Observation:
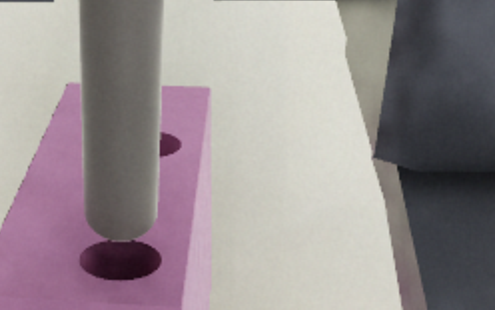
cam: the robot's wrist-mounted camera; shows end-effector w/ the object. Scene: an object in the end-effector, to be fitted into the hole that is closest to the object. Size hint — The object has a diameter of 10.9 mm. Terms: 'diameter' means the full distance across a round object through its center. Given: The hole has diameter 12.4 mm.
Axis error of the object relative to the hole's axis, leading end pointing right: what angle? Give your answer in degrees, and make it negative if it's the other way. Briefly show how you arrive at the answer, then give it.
Leading end at (120, 217)
30 mm back along its center line: (121, 72)
If it were straight, that would be at (117, 26)
The difference has a component of 3.1 px right
At about 7.17 px/mm, that's 3.1 / 7.17 = 0.4 mm
Its tail end leans asin(0.4 / 30) = 1° that way, so its leading end points left
=> -1

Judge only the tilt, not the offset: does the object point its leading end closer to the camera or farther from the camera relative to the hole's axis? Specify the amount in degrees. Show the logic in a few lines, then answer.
If it were straight, the object would be seen about 63° from end-on
It's seen about 39° from end-on
Its tail end leans 63 - 39 = 24° closer to the camera, so its leading end points farther from the camera
=> farther, 24 degrees
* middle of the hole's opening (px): (120, 259)
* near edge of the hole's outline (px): (120, 280)
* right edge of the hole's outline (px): (161, 259)
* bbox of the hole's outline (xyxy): [78, 239, 161, 280]
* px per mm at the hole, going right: 6.6
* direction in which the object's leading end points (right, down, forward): [0.03, 0.80, 0.61]
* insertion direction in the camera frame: [0.03, 0.97, 0.23]
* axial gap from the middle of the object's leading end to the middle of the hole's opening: 6.6 mm
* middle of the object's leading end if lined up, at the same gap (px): (119, 219)
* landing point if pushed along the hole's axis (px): (121, 257)
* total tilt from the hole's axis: 24 degrees
